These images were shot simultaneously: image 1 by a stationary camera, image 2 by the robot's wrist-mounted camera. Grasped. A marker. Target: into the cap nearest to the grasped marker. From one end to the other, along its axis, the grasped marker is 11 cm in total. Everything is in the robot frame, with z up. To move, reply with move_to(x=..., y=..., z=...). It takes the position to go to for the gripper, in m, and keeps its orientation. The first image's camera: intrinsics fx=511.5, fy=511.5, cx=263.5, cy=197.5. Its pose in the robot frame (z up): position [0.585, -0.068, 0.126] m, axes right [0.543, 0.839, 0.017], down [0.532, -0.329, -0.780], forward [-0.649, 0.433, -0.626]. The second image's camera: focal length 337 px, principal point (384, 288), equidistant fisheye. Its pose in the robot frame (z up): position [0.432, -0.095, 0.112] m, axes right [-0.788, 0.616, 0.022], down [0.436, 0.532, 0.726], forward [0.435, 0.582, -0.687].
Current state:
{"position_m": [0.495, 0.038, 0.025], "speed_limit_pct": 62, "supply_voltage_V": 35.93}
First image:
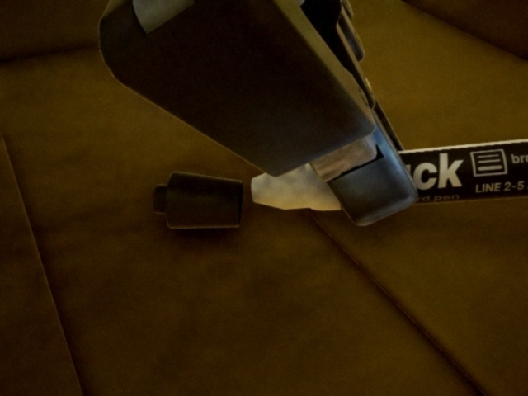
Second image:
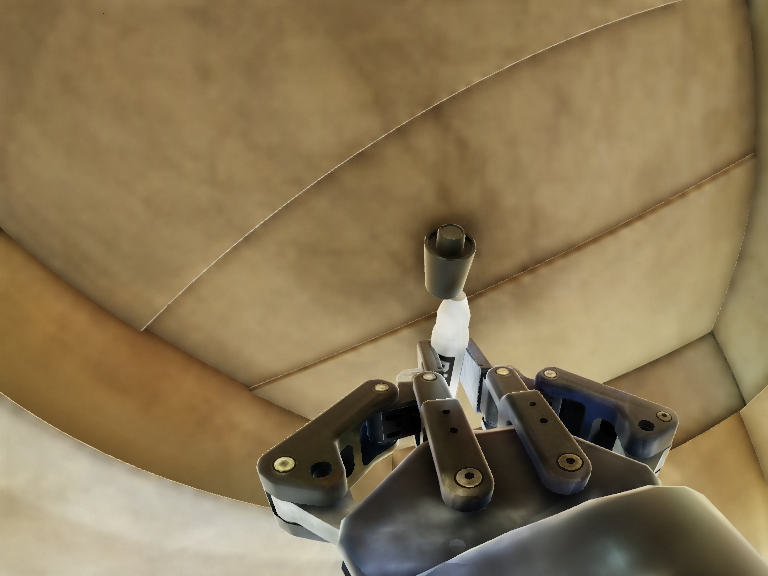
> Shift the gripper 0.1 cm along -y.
move_to(x=0.495, y=0.037, z=0.025)

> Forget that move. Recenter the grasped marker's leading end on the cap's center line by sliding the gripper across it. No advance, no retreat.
move_to(x=0.499, y=0.035, z=0.023)
